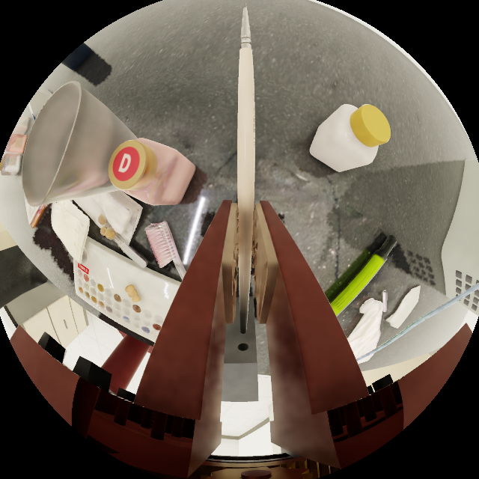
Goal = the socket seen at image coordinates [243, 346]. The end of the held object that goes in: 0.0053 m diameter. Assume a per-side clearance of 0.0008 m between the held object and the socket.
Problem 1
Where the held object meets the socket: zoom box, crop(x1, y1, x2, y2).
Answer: crop(190, 280, 290, 380)
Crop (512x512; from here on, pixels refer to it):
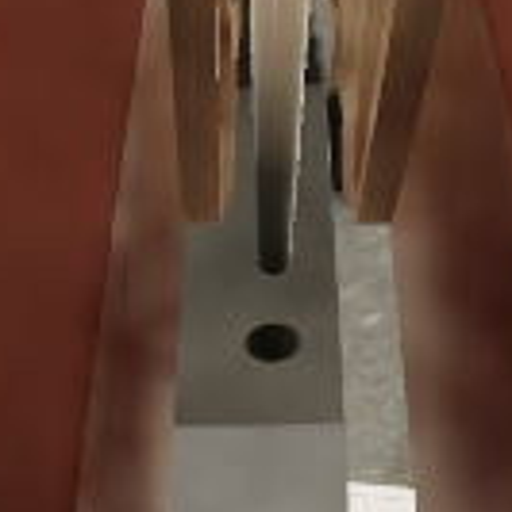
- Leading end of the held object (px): (273, 268)
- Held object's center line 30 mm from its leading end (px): (277, 111)
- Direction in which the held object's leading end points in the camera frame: [0.00, 0.91, 0.42]
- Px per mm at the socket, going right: 8.2
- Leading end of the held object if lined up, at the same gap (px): (270, 317)
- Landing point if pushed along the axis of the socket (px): (275, 293)
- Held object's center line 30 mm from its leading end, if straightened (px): (253, 73)
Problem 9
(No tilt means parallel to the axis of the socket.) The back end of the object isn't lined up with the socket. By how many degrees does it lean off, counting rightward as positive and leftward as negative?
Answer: +3.9°
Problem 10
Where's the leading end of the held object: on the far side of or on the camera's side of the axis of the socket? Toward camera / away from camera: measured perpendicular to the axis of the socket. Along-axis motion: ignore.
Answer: Far side
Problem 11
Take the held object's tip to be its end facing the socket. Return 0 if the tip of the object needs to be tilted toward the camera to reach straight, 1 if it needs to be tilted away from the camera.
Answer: 0
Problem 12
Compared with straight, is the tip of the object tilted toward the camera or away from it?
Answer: The tip is tilted 13.7° away from the camera.
